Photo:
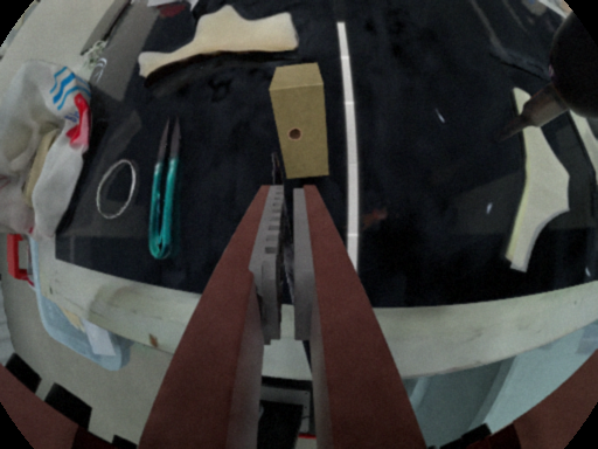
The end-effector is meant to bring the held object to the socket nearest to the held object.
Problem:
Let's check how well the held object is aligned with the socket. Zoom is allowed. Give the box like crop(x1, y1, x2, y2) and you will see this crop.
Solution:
crop(220, 110, 340, 230)
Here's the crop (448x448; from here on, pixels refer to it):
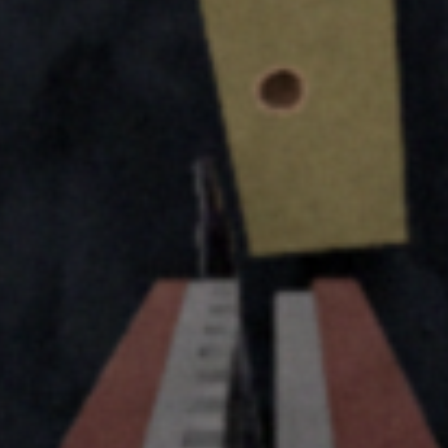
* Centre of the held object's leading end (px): (203, 163)
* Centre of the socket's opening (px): (281, 90)
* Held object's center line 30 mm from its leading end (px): (242, 390)
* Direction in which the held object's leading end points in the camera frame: [-0.18, -0.87, 0.46]
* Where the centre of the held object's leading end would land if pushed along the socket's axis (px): (207, 137)

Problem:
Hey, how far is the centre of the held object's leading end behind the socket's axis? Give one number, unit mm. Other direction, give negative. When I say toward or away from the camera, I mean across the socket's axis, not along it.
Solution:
7

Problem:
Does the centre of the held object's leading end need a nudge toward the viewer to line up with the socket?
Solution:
Yes

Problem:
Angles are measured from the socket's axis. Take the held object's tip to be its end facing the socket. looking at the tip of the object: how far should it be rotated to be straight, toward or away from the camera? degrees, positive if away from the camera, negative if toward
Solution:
+10°

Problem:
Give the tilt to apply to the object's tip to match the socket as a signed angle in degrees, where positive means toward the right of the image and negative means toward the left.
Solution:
+11°

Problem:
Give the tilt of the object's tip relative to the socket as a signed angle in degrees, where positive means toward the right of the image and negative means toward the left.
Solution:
-11°
